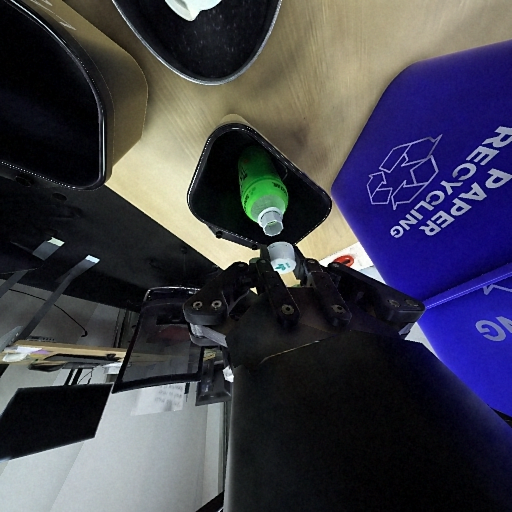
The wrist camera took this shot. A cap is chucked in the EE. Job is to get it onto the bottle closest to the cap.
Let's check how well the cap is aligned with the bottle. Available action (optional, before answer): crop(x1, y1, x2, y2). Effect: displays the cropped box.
crop(210, 200, 310, 300)
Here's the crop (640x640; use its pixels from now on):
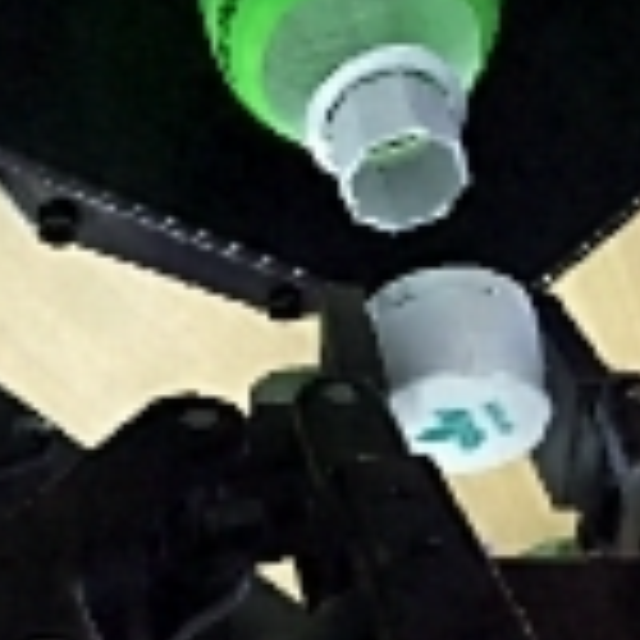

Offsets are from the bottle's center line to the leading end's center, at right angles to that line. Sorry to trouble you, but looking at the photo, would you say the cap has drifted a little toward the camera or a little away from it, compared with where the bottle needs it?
away

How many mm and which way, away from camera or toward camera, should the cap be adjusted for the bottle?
5.2 mm toward the camera.

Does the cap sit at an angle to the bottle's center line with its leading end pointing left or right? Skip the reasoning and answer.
right

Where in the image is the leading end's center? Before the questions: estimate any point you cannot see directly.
[443, 324]

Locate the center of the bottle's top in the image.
[405, 182]

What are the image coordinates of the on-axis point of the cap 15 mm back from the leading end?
[453, 398]

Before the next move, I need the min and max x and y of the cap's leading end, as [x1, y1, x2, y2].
[355, 265, 532, 375]

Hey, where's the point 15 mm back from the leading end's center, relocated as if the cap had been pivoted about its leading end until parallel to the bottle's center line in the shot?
[463, 394]

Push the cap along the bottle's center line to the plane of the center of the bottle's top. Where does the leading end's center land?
[407, 203]
